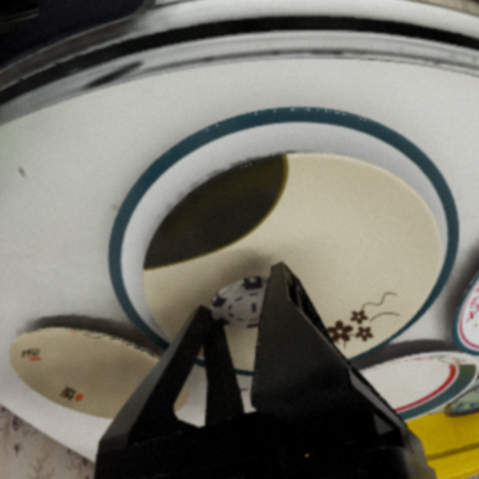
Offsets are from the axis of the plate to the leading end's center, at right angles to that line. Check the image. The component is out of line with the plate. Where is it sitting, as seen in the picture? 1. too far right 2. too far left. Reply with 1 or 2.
2
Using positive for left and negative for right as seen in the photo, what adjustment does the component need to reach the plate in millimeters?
-22.2 mm
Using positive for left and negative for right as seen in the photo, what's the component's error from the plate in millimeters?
+22.2 mm
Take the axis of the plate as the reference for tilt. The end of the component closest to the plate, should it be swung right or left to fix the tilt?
It should be swung right.
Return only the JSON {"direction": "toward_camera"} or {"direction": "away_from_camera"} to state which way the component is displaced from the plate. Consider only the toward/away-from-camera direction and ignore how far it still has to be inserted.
{"direction": "toward_camera"}
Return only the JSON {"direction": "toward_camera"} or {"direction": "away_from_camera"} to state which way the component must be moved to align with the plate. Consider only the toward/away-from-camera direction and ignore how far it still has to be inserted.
{"direction": "away_from_camera"}
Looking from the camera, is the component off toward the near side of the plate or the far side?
Near side
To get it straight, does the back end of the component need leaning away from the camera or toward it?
Toward the camera
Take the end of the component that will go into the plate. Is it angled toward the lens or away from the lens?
Toward the lens
